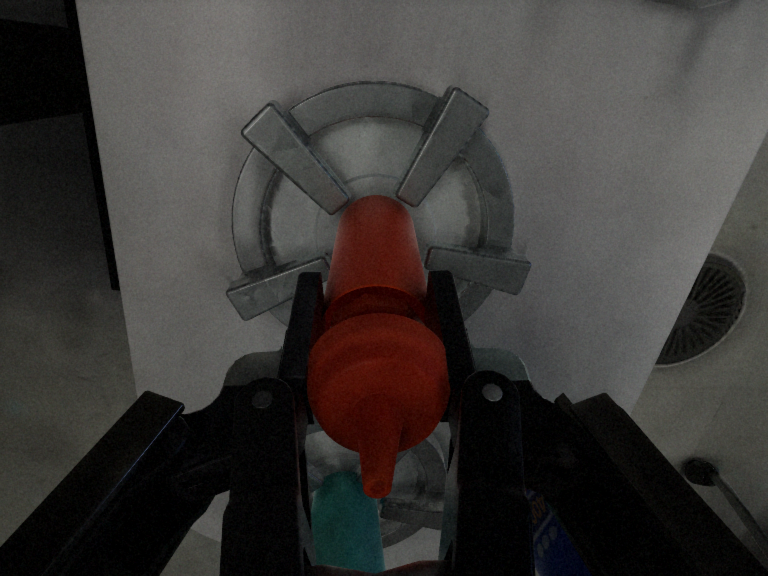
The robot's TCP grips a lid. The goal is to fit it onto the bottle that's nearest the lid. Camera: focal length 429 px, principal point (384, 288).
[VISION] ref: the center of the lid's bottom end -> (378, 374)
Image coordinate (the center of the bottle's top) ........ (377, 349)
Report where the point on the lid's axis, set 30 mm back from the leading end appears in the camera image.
(383, 475)
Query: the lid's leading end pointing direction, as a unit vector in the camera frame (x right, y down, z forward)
[-0.04, -0.44, 0.90]
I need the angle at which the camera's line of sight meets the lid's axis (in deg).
37°
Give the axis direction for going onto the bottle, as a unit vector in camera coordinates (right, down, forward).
[-0.06, -0.44, 0.90]
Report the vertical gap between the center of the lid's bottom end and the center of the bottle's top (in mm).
14.6 mm
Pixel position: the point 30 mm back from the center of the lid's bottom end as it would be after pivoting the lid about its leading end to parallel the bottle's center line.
(386, 475)
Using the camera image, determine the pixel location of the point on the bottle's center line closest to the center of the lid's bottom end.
(379, 383)
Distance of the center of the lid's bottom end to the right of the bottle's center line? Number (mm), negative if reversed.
-0.1
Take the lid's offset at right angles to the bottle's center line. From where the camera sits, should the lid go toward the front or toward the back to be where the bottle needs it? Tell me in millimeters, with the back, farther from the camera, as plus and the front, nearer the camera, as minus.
+2.7 mm
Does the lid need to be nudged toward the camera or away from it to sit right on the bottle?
Away from it
